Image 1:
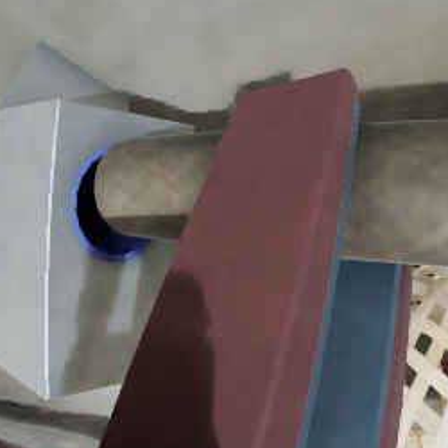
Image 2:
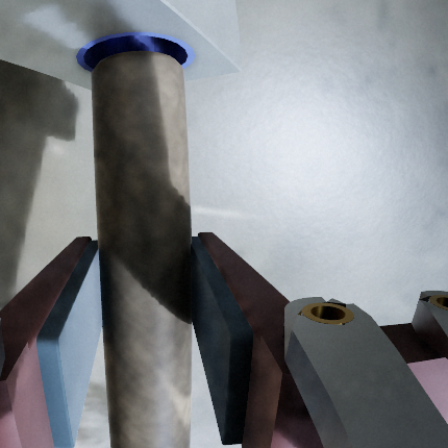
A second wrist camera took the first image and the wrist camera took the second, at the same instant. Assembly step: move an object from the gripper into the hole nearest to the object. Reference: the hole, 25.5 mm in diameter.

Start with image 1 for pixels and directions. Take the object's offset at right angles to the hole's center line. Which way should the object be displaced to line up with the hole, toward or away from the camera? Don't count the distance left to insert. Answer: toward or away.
toward
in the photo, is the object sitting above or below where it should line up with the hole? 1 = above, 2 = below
1
